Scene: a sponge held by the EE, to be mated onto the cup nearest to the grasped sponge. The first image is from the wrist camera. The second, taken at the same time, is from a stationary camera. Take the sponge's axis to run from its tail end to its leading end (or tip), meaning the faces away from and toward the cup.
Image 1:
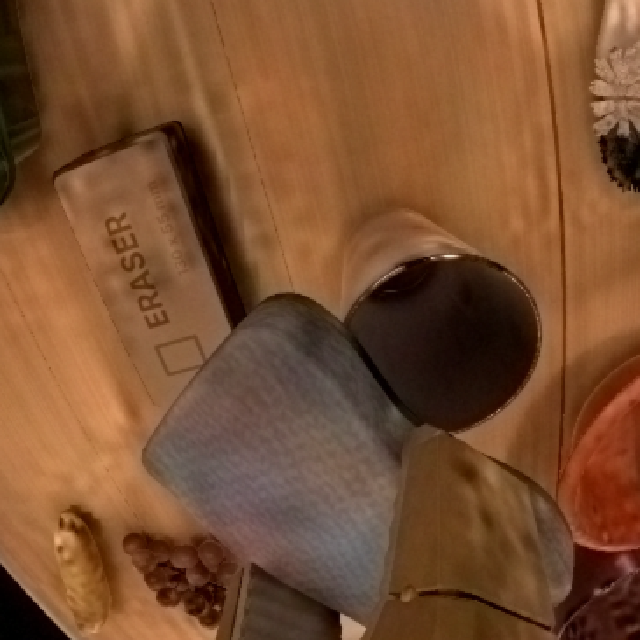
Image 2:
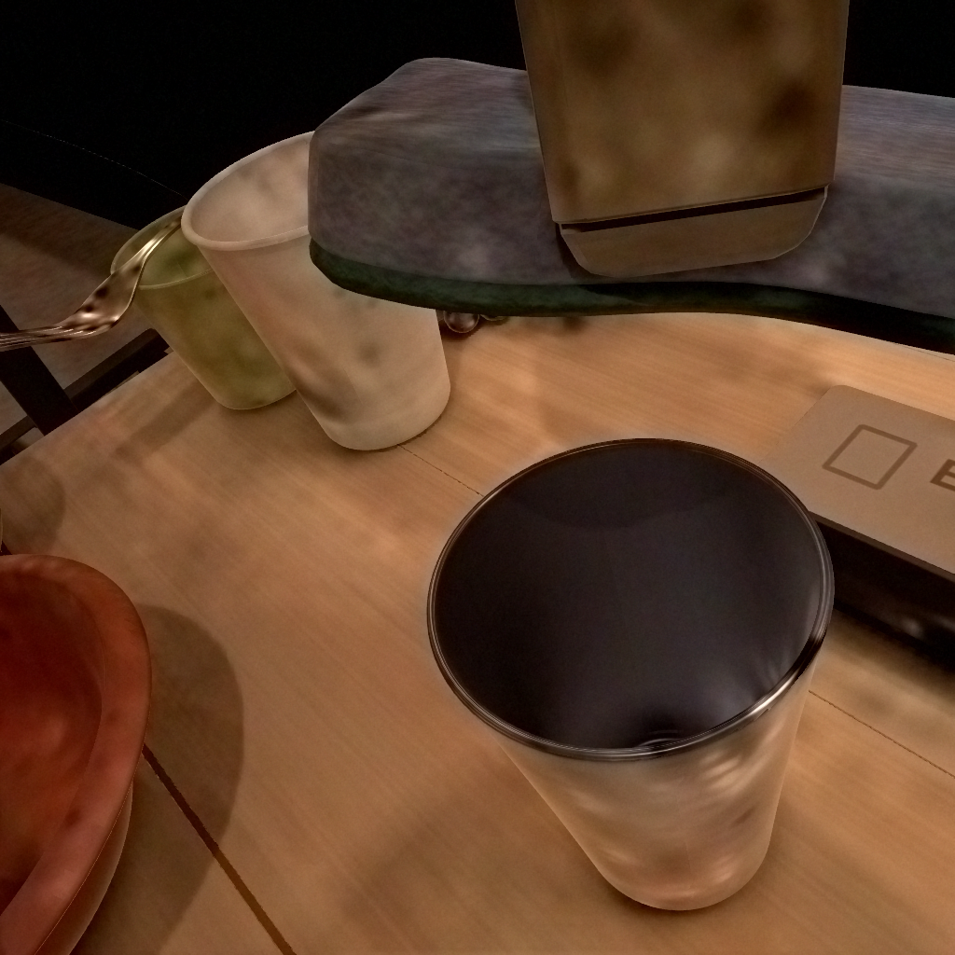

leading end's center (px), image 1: (371, 486)
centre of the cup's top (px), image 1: (443, 355)
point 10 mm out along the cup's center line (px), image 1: (450, 370)
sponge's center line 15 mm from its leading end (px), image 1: (360, 524)
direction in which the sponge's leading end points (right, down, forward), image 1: [0.24, -0.53, 0.81]
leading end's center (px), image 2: (681, 245)
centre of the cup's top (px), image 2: (617, 573)
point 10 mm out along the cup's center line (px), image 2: (609, 538)
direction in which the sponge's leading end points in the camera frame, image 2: [-0.04, 0.82, 0.57]
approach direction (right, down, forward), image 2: [0.25, 0.70, 0.67]
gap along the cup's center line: 49.2 mm
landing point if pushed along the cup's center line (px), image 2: (705, 456)
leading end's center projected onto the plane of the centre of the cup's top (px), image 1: (352, 388)
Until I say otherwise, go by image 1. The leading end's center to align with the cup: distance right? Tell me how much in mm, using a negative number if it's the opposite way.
33.8
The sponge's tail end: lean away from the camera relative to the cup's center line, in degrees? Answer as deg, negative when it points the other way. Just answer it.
-6.8
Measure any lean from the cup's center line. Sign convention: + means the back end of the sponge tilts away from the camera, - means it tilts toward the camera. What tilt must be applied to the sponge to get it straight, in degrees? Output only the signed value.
+6.8
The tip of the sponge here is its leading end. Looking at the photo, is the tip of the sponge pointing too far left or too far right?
It's pointing too far right.
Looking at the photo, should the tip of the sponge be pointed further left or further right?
It should be pointed further left.
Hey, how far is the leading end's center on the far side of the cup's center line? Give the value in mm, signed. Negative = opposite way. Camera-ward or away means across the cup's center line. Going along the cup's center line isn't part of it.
1.4
